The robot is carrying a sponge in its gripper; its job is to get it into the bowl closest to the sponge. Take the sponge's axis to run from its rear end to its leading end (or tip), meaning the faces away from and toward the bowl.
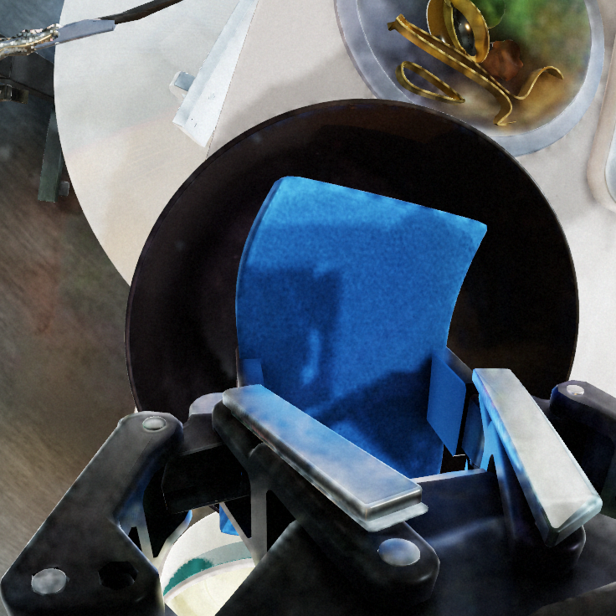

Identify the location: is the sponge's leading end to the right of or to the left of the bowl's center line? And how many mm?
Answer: 14.3 mm left
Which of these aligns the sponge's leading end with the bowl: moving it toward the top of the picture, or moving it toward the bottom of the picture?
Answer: Up
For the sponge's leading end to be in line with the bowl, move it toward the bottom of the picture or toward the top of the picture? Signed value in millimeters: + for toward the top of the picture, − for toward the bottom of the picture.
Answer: 2.0
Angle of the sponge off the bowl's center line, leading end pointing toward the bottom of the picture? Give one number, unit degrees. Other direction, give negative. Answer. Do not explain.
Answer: 1
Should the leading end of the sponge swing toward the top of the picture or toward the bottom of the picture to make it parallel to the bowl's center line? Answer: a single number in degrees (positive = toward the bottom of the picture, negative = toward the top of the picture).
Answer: -1
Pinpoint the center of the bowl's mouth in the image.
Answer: (372, 351)
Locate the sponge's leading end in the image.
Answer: (338, 370)
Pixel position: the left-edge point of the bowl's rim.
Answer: (129, 352)
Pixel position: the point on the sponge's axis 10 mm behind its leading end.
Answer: (345, 381)
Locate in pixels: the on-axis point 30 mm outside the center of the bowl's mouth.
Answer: (395, 382)
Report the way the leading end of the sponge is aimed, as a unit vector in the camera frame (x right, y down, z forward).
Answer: [-0.07, -0.21, 0.98]
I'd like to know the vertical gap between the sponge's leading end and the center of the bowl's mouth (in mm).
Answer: 13.5
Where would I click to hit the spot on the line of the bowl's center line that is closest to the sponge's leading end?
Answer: (382, 364)
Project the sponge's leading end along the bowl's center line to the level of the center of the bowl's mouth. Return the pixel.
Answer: (331, 357)
